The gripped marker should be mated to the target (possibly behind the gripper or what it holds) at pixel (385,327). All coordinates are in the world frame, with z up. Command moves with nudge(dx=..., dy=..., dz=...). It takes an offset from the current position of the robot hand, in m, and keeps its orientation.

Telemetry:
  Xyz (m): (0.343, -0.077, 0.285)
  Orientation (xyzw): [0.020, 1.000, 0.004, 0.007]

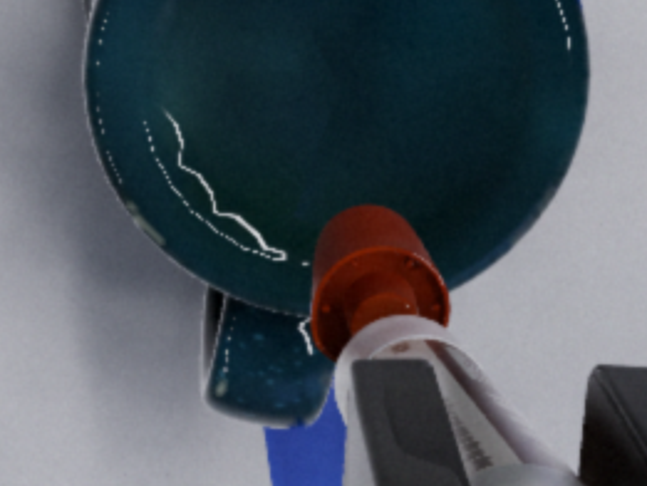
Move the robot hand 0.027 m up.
nudge(dx=0.000, dy=0.000, dz=0.027)

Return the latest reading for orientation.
[0.020, 1.000, 0.004, 0.007]
